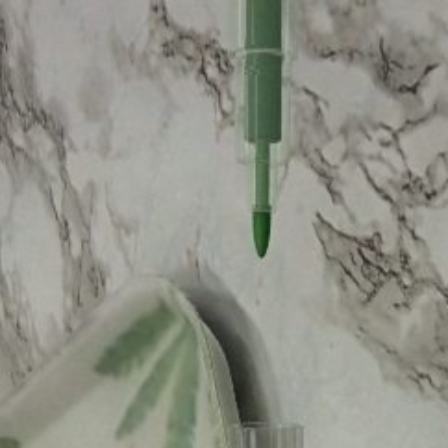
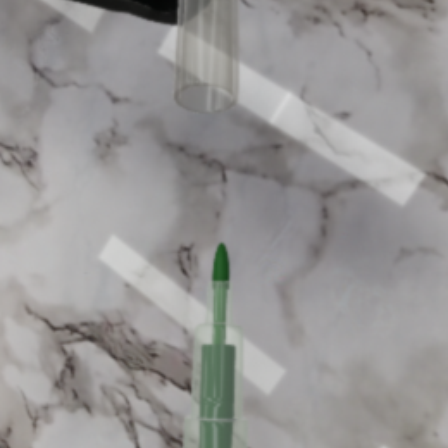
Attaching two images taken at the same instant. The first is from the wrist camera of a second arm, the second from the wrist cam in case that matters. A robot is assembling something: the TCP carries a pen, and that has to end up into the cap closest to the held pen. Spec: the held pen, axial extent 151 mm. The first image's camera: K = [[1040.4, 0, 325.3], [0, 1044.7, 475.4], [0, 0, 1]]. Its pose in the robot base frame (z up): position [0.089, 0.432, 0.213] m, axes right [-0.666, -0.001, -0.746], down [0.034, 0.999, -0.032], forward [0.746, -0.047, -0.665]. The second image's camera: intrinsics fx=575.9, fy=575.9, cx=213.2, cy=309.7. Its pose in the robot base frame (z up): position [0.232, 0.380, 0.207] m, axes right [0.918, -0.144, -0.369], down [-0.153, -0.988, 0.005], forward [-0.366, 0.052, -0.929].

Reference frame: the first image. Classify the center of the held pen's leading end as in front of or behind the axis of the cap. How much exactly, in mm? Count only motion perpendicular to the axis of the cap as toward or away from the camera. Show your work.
The first image: leading end at x=261, y=258, cap at x=266, y=426
The second image: leading end at x=222, y=242, cap at x=205, y=99
Let g be the gap along the axis, d the offset away from the first image's camera, and s the offset to the right in the first image
s ≈ -0.7 mm
In the first image it looks 23.4 mm out along the axis: 1.0 g + 0.08 d = 23.4
In the second image it looks 3.1 mm across the axis (right is positive): 0.97 d - 0.25 s = 3.1
Solving: g = 23.2 mm, d = 3.0 mm
Final answer: behind, 3.0 mm
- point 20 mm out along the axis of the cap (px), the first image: x=266, y=280
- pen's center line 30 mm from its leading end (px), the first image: x=263, y=33
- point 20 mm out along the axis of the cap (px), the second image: x=202, y=221
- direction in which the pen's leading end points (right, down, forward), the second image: [0.03, -0.99, 0.10]
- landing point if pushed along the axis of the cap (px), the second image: x=225, y=100
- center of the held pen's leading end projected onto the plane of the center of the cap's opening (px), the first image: x=261, y=424
